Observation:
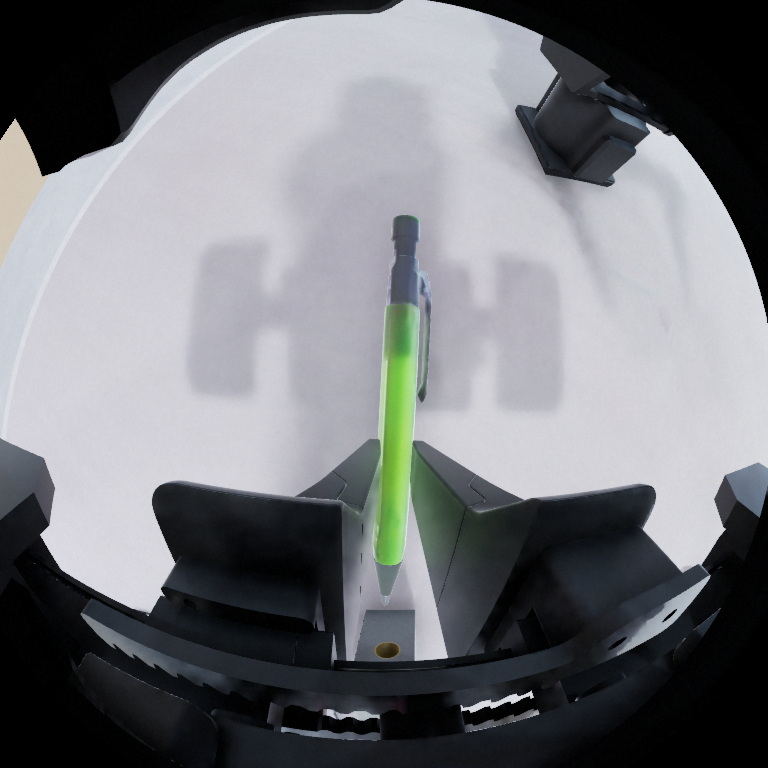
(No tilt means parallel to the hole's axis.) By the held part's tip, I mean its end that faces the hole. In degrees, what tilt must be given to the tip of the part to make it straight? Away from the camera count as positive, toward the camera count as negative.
-2°

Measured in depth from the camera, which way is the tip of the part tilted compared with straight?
Away from the camera

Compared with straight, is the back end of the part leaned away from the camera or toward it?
Toward the camera

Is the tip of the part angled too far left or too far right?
Too far left

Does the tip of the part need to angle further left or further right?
Further right

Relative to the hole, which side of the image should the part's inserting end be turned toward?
Right

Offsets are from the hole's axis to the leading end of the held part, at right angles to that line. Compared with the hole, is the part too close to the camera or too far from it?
Too far

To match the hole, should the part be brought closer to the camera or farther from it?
Closer
